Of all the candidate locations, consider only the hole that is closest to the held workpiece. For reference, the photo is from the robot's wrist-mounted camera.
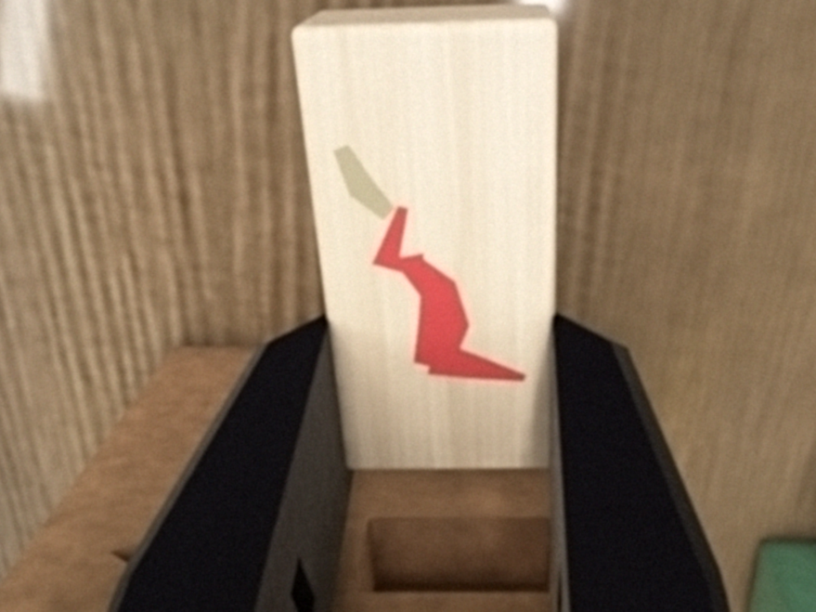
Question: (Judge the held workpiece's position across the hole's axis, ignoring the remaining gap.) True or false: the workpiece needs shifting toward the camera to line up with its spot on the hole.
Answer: True
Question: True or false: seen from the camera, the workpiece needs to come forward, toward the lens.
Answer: True
